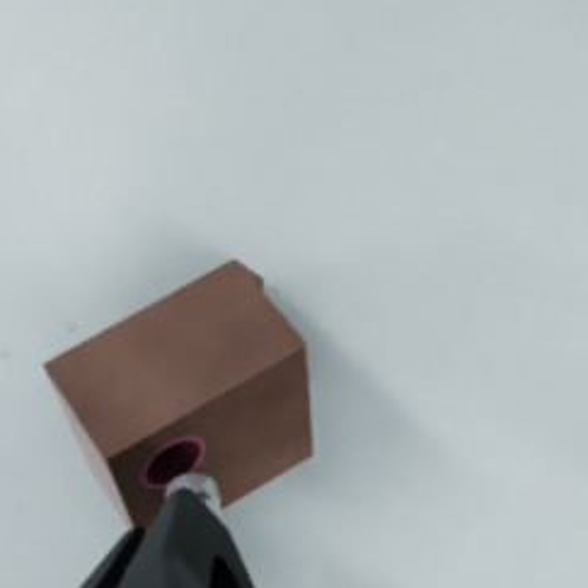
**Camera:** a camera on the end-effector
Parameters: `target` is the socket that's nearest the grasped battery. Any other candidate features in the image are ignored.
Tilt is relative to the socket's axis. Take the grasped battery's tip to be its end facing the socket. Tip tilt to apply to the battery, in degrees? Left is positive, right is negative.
+21°
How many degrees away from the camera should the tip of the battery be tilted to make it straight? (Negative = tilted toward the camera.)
-17°
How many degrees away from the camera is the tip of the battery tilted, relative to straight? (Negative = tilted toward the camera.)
17°
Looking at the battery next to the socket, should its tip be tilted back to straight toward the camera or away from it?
Its tip should be tilted back toward the camera.
